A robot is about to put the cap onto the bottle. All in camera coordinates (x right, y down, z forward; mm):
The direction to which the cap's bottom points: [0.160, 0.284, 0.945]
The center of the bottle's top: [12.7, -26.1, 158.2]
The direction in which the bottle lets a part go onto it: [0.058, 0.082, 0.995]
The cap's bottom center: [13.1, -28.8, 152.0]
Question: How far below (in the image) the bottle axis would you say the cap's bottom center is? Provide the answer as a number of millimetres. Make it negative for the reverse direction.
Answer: -2.2

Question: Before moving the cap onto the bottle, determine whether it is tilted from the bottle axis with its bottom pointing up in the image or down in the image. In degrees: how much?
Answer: 12° down

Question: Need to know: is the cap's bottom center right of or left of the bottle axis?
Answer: Right

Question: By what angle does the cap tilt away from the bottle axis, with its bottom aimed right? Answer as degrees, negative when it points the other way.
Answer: 6
